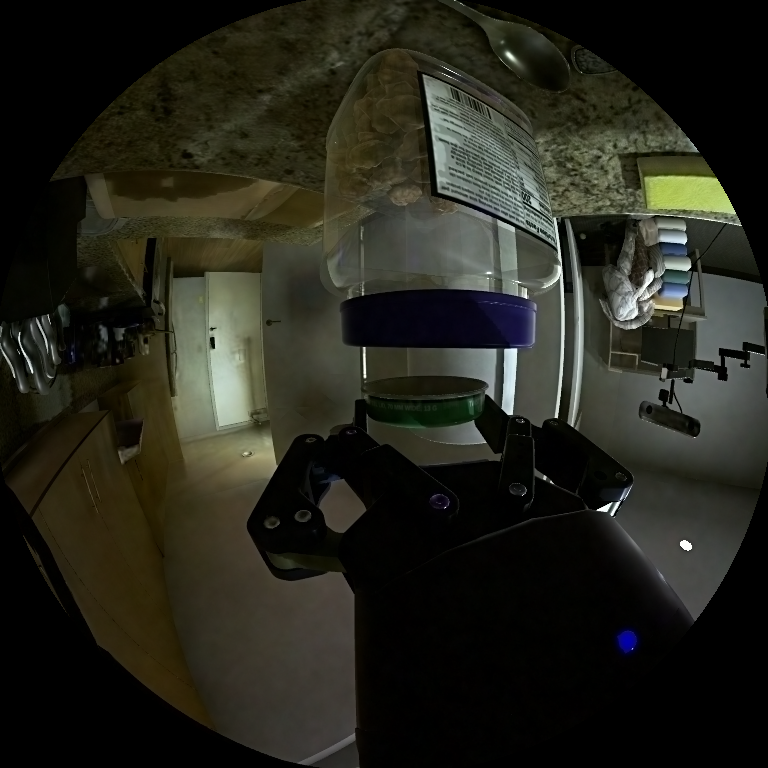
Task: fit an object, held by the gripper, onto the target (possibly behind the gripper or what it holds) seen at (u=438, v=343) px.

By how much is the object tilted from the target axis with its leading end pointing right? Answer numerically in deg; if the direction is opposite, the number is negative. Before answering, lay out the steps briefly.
Leading end at (424, 383)
10 mm back along its center line: (424, 400)
If it were straight, that would be at (424, 400)
The difference has a component of 0.5 px right
At about 1.69 px/mm, that's 0.5 / 1.69 = 0.3 mm
Its back end leans asin(0.3 / 10) = 2° that way, so its leading end points left
Answer: -2

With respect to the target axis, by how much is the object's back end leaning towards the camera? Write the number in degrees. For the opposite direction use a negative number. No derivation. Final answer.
1

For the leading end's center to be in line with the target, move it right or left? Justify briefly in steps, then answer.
Leading end at (424, 383), target at (438, 343)
Gap along the axis ≈ 22.9 mm
Pushed straight on, it lands at (424, 344)
Its miss has a component of 13.7 px left
Scale that way ≈ 1.7 px/mm
Offset = 13.7 / 1.7 = 8.1 mm
Answer: Right
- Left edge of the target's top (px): (347, 344)
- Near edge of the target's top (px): (441, 348)
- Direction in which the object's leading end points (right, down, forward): [-0.04, -0.99, -0.15]
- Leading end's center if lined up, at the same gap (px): (438, 381)
